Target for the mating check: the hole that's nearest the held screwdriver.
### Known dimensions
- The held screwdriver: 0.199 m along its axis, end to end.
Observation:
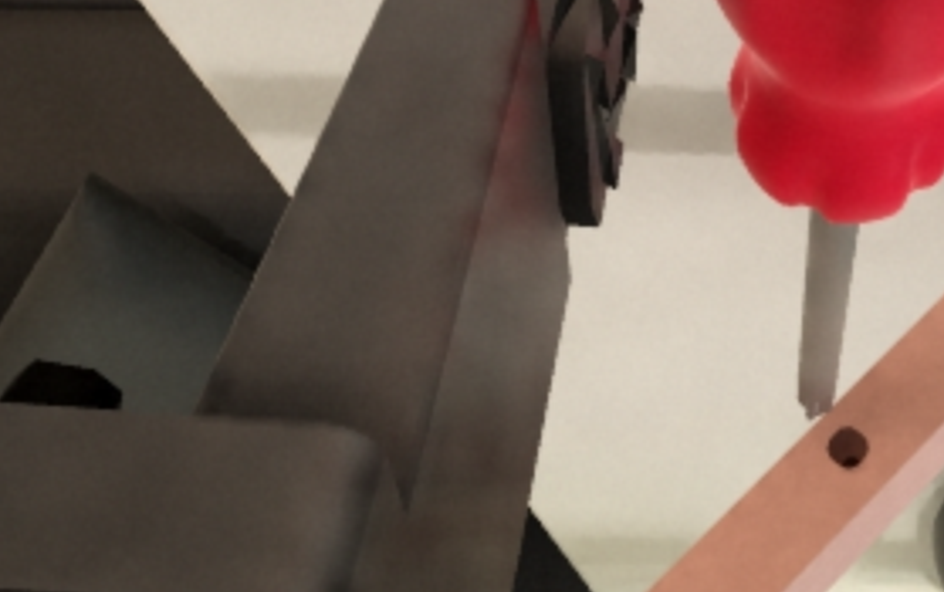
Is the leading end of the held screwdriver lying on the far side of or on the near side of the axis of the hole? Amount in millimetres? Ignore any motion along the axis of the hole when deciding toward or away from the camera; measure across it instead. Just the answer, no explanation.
far side, 4 mm

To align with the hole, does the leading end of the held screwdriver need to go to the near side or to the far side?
near side

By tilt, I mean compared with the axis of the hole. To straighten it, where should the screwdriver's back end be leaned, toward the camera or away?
It should be leaned away from the camera.

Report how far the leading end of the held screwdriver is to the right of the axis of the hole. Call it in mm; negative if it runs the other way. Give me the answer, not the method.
-4

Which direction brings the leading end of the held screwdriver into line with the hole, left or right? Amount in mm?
right, 4 mm

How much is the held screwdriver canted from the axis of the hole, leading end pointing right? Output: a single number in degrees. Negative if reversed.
-6

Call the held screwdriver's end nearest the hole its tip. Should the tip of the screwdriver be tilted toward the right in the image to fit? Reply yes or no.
yes

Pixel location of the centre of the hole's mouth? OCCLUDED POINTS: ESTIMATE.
x=847, y=447

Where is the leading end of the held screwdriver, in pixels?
x=813, y=413

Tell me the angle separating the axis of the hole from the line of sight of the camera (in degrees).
18 degrees

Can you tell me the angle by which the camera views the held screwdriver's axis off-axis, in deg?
17 degrees

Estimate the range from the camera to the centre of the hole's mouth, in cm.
24.3 cm

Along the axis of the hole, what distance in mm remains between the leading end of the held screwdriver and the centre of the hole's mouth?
6 mm

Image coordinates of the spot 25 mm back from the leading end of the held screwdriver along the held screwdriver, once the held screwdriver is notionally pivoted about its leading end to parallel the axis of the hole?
x=801, y=354

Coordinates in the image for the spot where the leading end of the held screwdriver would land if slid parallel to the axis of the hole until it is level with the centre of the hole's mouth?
x=816, y=427
